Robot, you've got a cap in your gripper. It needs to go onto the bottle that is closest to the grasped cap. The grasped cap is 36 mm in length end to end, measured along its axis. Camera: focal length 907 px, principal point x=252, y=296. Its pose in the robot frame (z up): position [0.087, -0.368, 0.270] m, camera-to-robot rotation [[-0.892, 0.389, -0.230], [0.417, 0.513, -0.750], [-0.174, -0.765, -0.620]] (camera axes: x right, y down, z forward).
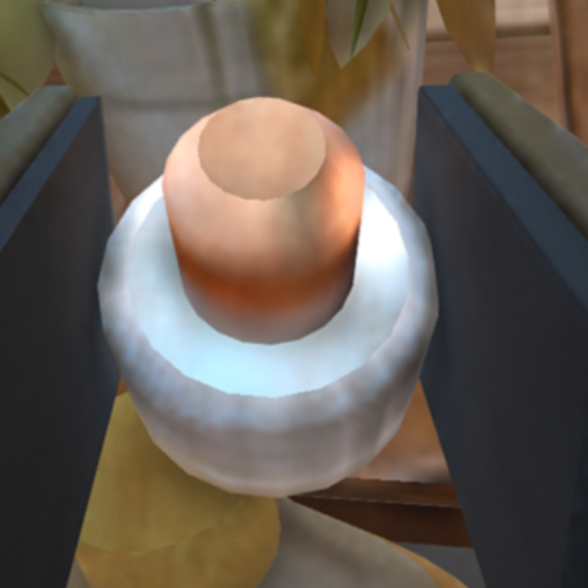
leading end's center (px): x=271, y=355
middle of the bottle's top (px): x=153, y=459
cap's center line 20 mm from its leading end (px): x=267, y=260
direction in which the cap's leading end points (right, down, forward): [0.04, 0.47, 0.88]
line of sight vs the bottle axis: 44 degrees
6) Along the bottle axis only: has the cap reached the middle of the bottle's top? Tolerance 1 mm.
no
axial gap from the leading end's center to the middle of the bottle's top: 1.16 cm
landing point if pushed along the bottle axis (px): x=287, y=428
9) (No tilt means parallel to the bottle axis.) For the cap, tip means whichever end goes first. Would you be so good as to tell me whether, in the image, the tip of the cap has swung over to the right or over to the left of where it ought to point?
It has swung 2° over to the left.
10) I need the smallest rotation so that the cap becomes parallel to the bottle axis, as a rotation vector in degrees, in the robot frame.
[24, -3, 0]
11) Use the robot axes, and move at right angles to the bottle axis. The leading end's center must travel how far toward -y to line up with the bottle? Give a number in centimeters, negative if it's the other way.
0.46
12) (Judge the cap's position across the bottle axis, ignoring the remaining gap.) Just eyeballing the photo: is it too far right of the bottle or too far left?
It's too far right.
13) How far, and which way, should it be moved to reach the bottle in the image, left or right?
15.8 mm left
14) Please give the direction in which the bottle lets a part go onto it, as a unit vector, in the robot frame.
[0.00, 0.00, -1.00]
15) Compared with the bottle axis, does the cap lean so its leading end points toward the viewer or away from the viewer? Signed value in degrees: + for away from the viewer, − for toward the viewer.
24
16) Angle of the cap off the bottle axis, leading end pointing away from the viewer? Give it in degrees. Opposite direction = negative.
24
